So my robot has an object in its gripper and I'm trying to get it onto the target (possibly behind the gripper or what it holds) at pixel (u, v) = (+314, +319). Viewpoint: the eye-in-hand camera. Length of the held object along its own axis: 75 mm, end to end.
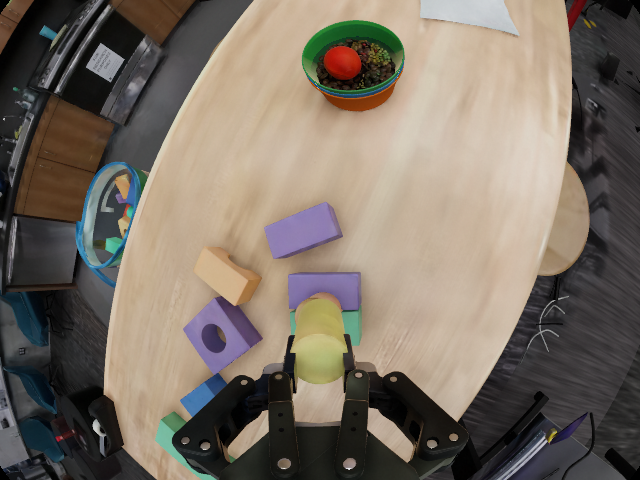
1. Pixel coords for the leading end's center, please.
(320, 318)
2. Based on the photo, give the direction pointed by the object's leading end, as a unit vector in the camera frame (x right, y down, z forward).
[0.01, -0.09, 1.00]
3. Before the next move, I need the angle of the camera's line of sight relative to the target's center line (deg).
20°
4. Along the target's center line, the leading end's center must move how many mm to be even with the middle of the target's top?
Can't tell exactly from this far: probably 0 to 21 mm. A closer look would help.
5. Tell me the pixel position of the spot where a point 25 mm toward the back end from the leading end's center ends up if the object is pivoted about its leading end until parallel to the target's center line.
(313, 325)
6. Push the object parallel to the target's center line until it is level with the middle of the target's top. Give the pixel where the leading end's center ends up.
(322, 316)
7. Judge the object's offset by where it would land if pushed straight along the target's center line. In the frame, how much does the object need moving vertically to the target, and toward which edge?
2.4 mm, toward the bottom edge
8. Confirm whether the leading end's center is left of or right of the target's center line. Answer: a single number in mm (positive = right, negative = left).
7.5
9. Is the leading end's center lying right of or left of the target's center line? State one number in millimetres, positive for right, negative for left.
7.5
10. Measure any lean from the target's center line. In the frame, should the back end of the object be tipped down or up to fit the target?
up
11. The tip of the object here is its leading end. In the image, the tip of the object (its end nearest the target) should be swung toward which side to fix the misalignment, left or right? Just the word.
right
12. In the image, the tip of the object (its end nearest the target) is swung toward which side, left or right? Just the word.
left
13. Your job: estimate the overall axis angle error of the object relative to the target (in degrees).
15°
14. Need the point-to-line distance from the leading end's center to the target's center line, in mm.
7.9 mm
